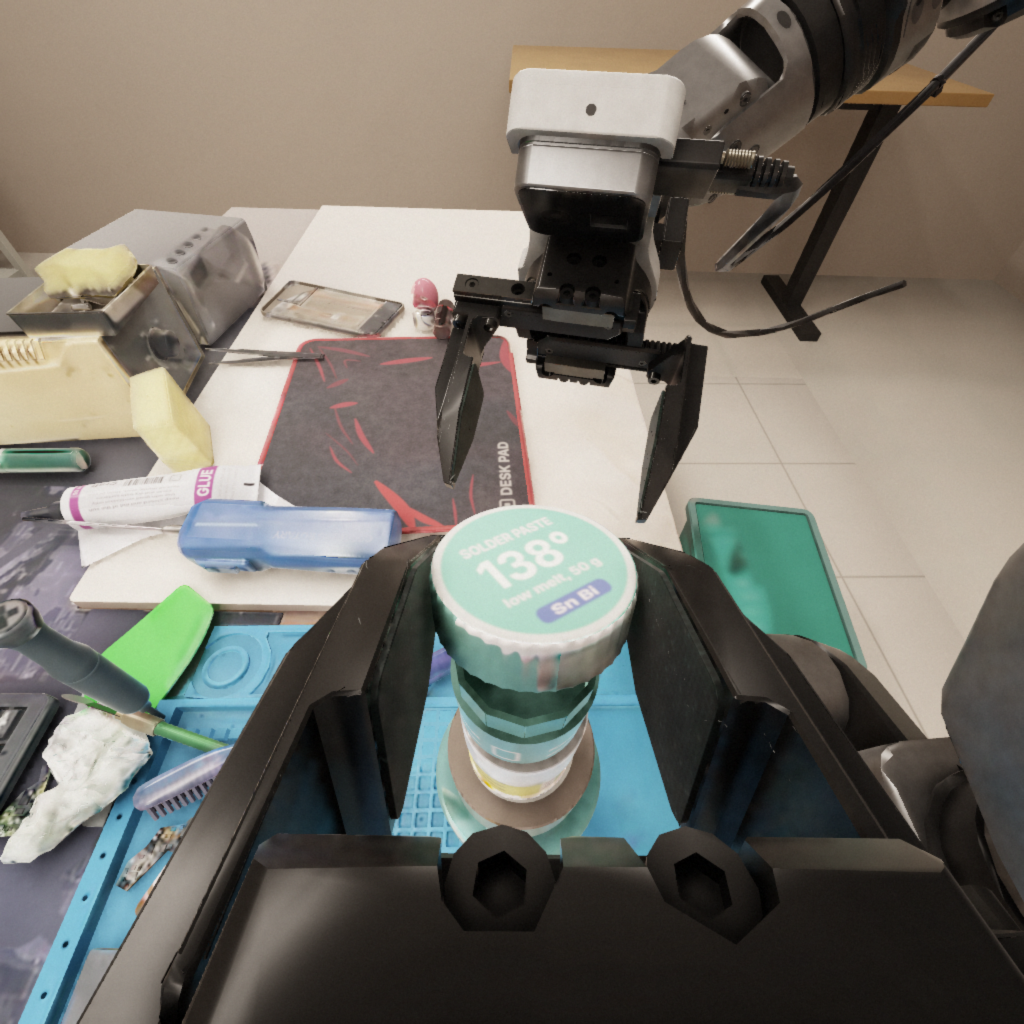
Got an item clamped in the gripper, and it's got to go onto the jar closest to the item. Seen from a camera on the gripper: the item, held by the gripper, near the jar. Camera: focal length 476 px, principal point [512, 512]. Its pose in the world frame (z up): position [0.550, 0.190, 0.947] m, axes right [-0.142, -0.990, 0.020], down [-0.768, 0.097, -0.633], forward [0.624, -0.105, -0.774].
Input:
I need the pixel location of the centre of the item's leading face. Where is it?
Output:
[530, 608]
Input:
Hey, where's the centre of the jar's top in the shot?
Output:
[526, 648]
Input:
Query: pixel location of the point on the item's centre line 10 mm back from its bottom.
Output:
[533, 570]
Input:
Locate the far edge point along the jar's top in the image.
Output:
[533, 584]
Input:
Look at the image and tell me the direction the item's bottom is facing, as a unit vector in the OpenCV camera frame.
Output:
[-0.03, 0.81, 0.58]
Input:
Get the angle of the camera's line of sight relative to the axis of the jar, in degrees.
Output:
23.5
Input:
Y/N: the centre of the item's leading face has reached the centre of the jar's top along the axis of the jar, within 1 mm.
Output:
No
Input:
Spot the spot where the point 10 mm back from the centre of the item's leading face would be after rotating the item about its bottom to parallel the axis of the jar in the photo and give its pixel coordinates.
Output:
[533, 581]
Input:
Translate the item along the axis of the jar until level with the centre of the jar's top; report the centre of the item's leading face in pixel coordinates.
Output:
[527, 641]
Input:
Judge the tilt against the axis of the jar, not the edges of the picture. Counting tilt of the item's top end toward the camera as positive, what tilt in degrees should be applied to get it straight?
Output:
15.2°
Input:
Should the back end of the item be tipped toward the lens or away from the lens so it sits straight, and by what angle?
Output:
Toward the lens, 15.2°
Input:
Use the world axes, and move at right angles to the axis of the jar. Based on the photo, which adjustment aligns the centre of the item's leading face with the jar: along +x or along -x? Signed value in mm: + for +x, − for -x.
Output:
-1.6
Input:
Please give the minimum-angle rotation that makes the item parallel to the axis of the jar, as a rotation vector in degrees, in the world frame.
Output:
[-3, -15, 0]
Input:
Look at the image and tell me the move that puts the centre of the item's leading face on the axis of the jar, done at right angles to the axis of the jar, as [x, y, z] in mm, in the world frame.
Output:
[-1.6, 0.4, 0.0]
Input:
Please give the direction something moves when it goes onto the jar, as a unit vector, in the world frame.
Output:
[0.00, 0.00, -1.00]
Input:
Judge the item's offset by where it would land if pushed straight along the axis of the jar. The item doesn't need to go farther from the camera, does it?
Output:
No, it doesn't.
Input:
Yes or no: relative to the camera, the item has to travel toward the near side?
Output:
Yes
